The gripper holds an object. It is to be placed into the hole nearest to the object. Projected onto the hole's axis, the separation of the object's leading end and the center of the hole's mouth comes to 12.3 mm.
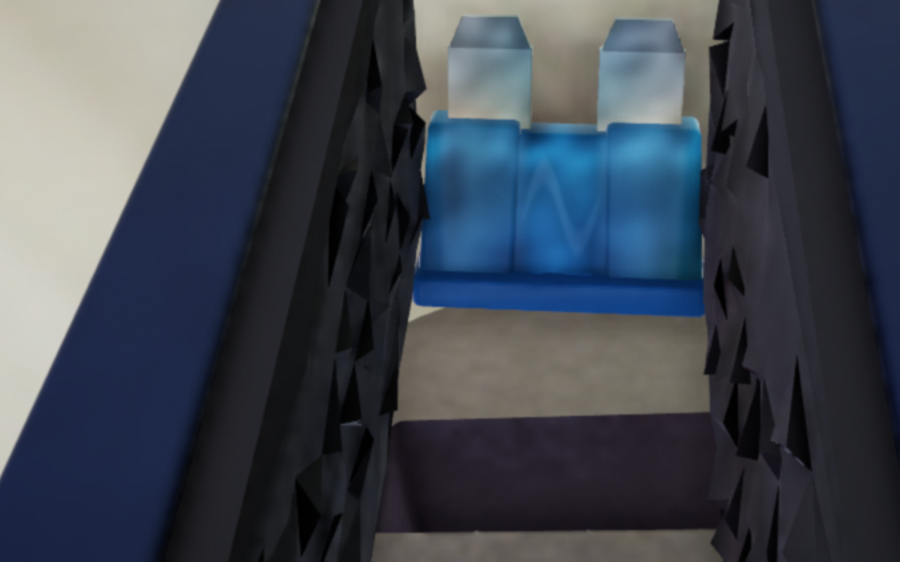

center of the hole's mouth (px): (552, 470)
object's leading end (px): (558, 294)
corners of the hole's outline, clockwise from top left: (391, 421), (732, 411), (740, 528), (362, 533)
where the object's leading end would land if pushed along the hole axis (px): (578, 434)
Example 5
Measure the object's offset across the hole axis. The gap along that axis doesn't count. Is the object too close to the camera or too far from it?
Too far
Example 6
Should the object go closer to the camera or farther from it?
Closer
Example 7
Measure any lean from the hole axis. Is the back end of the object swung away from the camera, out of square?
Yes
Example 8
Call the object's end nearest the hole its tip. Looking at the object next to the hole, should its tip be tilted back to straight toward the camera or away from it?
Its tip should be tilted back away from the camera.
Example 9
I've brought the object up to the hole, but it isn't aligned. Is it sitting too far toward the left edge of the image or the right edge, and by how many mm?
The right edge, 2.1 mm
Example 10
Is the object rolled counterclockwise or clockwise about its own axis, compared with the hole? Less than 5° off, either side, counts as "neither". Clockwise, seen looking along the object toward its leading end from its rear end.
neither
